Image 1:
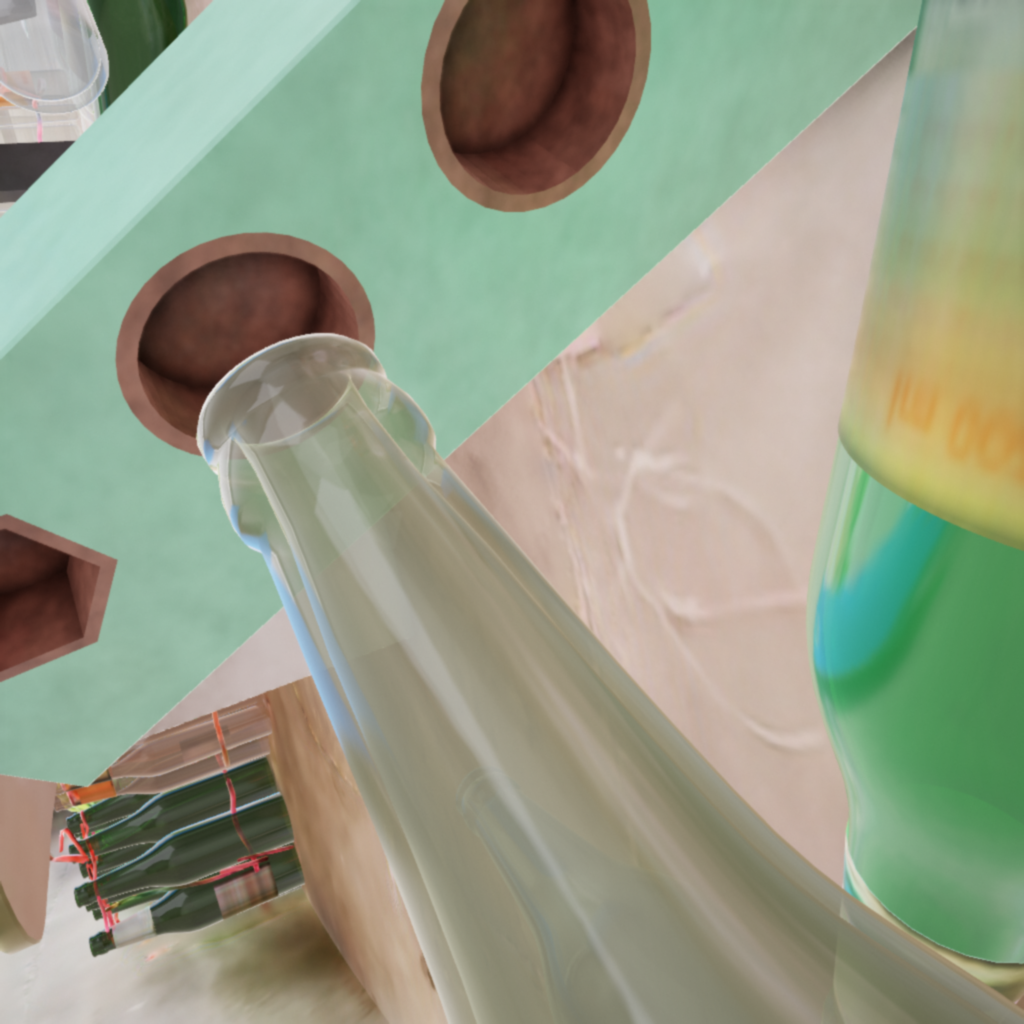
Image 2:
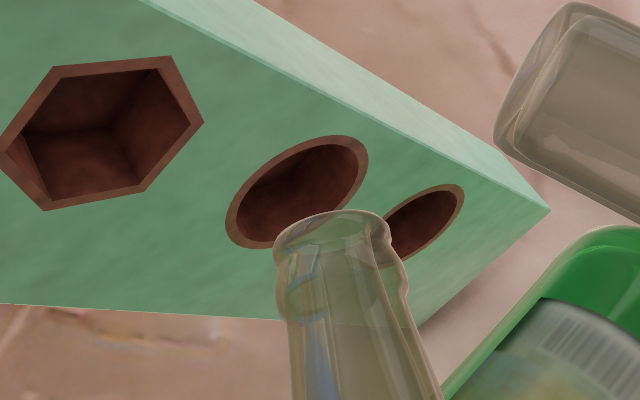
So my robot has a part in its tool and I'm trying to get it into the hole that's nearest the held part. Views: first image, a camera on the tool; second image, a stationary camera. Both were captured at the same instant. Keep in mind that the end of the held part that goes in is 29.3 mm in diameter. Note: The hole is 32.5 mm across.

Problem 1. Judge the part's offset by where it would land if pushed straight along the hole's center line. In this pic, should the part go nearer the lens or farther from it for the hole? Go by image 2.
Nearer
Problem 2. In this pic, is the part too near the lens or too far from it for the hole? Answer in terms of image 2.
Too far
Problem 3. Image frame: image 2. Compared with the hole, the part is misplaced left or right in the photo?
Right
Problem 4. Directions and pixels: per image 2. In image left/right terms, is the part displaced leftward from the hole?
No
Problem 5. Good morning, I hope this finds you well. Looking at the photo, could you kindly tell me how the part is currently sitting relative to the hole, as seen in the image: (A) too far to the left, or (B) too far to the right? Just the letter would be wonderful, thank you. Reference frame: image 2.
B
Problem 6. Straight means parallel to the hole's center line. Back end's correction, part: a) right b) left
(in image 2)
a
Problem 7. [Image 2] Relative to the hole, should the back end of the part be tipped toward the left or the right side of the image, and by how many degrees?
Toward the right side, 19.8 degrees
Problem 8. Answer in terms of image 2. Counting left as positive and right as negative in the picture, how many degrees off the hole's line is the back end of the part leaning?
19.8°
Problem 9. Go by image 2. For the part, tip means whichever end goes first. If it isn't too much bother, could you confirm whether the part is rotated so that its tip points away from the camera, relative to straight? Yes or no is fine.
No
